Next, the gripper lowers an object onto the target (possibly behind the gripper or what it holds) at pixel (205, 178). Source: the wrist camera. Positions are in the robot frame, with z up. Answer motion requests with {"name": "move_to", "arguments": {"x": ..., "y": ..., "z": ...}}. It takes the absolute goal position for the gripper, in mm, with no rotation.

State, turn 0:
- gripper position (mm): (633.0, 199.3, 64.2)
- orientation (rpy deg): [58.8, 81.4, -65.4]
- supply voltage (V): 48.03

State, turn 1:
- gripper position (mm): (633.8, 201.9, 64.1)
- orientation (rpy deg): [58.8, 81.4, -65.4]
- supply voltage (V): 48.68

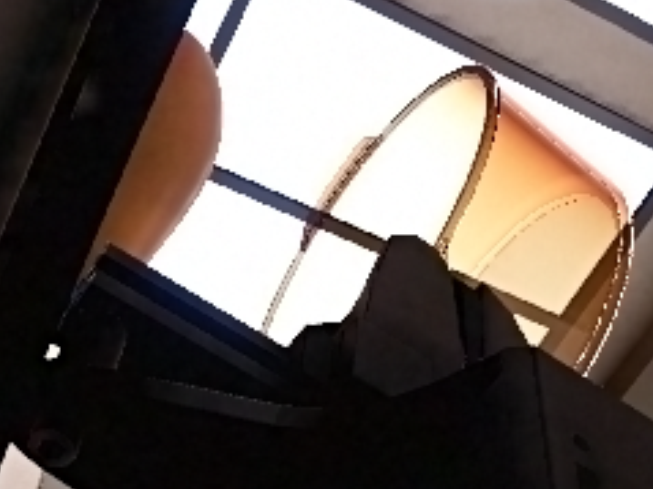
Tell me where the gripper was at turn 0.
(633.0, 199.3, 64.2)
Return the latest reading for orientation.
[58.8, 81.4, -65.4]
